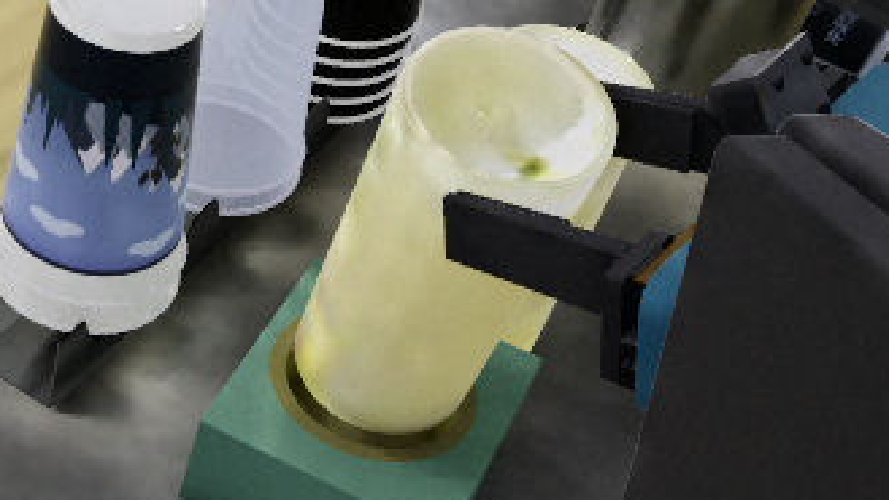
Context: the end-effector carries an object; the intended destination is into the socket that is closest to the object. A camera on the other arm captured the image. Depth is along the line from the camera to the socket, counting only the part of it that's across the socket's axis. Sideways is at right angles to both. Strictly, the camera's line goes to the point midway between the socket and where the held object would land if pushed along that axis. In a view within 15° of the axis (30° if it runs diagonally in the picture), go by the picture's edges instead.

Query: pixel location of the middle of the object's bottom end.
(380, 362)
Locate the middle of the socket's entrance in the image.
(372, 380)
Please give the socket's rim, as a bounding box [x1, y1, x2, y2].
[285, 317, 460, 448]
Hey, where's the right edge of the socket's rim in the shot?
(458, 412)
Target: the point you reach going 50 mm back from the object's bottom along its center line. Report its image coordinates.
(418, 286)
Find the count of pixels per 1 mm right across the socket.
2.4
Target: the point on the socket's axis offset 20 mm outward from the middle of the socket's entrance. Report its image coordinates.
(386, 347)
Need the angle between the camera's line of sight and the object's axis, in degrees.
40°
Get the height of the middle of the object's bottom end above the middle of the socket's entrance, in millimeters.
12.6 mm
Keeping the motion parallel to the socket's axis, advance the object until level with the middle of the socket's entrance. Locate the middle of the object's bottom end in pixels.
(371, 382)
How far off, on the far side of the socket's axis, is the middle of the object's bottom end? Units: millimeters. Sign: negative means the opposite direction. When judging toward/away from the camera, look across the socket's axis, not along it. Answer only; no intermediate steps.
-1.3
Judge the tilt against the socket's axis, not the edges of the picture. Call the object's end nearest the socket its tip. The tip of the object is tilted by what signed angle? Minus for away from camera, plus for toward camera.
-8°
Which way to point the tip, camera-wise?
Toward the camera.
